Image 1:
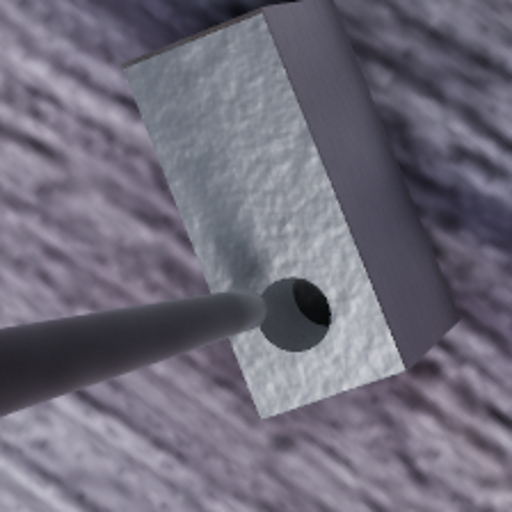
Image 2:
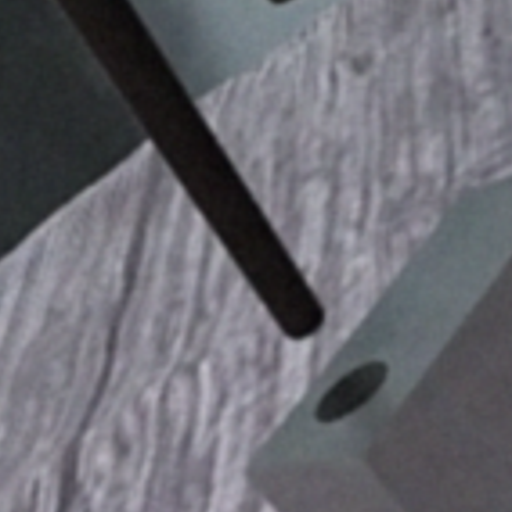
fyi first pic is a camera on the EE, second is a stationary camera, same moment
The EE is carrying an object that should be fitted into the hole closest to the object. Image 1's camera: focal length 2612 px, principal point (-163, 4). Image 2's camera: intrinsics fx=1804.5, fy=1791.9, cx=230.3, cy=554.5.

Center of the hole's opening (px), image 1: (293, 314)
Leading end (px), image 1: (248, 308)
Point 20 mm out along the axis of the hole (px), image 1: (245, 347)
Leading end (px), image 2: (309, 330)
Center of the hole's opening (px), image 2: (351, 391)
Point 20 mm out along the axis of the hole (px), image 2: (196, 196)
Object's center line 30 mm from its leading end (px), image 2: (94, 3)
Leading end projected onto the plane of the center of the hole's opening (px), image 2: (345, 376)
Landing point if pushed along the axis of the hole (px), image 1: (260, 301)
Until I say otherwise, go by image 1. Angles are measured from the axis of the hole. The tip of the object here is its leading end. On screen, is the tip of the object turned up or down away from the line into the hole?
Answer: down
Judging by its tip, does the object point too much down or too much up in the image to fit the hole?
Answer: down
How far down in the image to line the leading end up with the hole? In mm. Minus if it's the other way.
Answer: +1.1
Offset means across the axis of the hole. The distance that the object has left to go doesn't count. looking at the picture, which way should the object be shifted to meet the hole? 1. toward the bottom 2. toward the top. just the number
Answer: 1
